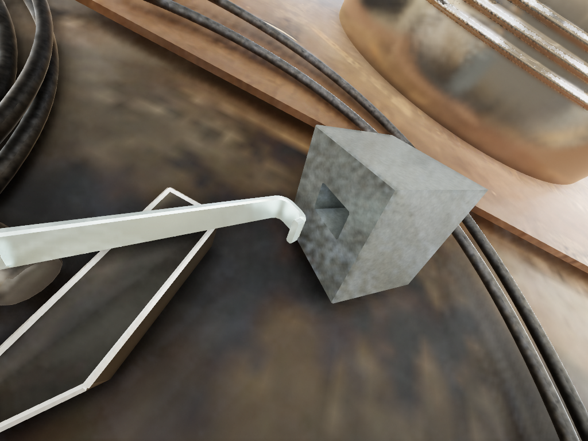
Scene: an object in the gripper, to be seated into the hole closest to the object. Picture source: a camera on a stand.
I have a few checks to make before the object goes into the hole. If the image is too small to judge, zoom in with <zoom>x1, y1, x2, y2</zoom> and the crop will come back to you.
<zoom>90, 60, 380, 350</zoom>
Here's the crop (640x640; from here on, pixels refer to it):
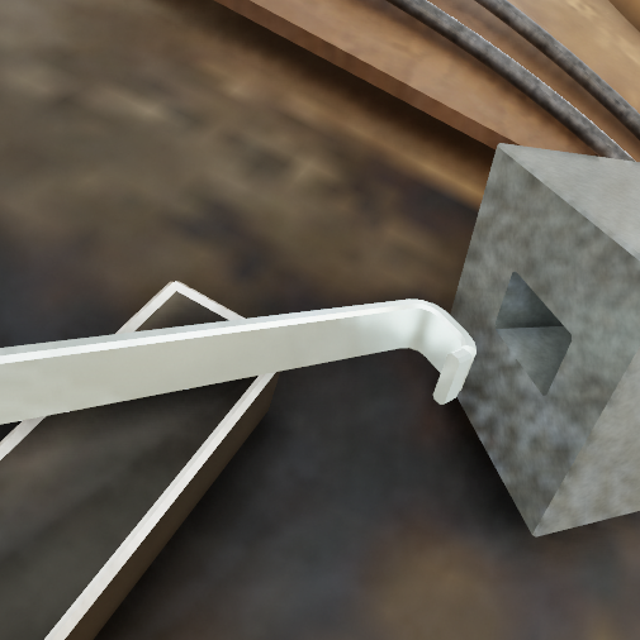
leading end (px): (451, 344)
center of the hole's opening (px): (528, 331)
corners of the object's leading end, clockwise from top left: (436, 299), (485, 346), (467, 390), (422, 342)
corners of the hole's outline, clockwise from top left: (513, 268), (573, 337), (544, 398), (493, 326)
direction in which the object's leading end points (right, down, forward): [0.76, -0.16, 0.62]
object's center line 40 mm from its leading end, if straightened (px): (146, 361)
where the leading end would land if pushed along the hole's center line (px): (525, 340)
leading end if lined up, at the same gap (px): (454, 334)
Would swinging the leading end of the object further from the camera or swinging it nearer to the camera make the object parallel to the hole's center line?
nearer
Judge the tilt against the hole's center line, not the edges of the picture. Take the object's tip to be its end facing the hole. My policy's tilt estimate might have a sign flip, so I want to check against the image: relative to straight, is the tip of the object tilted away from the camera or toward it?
The tip is tilted away from the camera.
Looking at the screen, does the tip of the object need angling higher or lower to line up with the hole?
Lower
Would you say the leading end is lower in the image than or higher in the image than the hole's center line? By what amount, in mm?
lower, 1.5 mm
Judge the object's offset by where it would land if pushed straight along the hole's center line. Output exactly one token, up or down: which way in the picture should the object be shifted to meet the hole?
up
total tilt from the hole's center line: 15°
